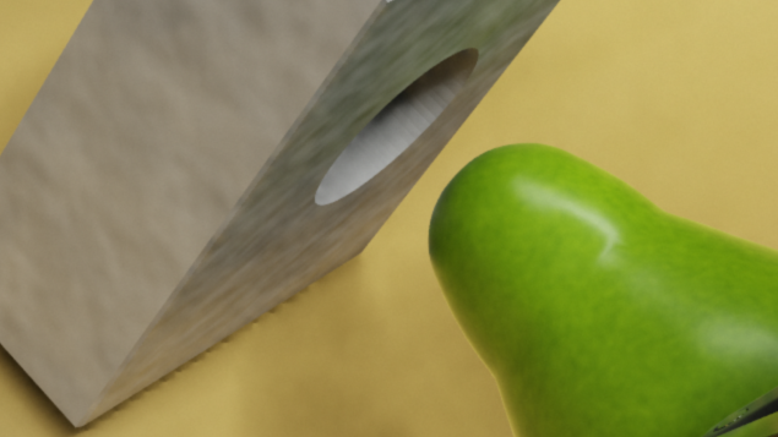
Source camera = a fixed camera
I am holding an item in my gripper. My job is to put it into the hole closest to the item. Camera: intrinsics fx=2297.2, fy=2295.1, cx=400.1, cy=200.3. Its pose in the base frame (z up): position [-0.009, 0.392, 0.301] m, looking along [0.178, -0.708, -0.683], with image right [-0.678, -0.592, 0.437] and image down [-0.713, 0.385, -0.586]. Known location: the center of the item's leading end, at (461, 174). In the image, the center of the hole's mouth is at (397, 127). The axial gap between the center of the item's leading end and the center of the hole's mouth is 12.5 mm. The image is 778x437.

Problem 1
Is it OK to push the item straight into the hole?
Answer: No. Move the item 2.1 mm to the left. Then push it straight in.
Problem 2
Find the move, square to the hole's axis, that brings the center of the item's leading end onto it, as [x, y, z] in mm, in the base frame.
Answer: [0.0, 2.3, -0.8]
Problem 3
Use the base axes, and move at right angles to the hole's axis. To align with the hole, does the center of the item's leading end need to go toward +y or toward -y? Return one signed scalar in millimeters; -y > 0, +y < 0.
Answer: -2.3
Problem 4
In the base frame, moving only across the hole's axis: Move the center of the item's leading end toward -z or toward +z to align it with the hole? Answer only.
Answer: -z
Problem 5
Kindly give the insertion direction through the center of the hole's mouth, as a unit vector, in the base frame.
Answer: [1.00, 0.00, 0.00]
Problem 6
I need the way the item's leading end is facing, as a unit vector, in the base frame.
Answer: [1.00, 0.00, -0.02]
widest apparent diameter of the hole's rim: 222 px
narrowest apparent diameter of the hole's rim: 45 px
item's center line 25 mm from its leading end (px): (571, 286)
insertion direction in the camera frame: [-0.68, -0.71, 0.18]
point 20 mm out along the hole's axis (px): (483, 216)
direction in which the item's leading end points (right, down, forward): [-0.69, -0.70, 0.19]
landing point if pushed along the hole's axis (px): (408, 119)
